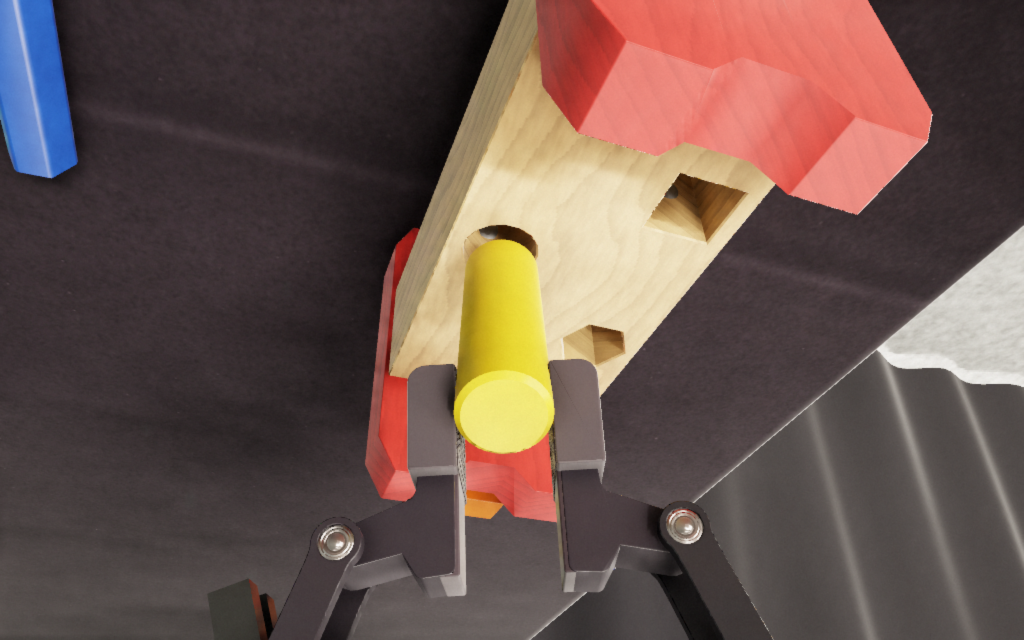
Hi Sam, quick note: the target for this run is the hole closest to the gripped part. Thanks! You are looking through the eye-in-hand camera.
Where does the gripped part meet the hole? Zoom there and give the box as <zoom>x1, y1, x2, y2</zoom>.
<zoom>270, 100, 730, 560</zoom>
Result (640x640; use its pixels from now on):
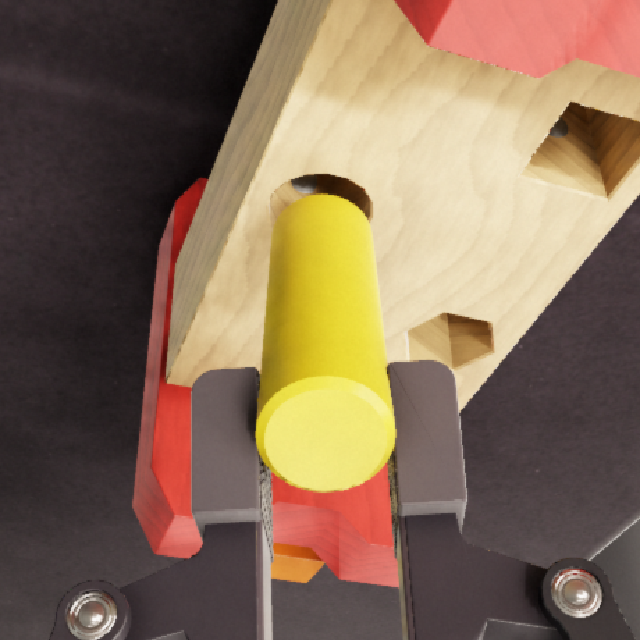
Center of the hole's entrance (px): x=319, y=212
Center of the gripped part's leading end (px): x=322, y=238
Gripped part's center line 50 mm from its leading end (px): x=325, y=420
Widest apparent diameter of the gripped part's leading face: 101 px
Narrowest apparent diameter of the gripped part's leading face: 92 px
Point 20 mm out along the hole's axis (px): x=321, y=312
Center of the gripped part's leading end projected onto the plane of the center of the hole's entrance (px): x=321, y=211
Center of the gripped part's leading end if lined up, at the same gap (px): x=320, y=239
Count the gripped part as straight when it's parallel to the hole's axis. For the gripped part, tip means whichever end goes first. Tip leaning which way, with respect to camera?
Away from the camera.
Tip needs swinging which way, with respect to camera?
Toward the camera.
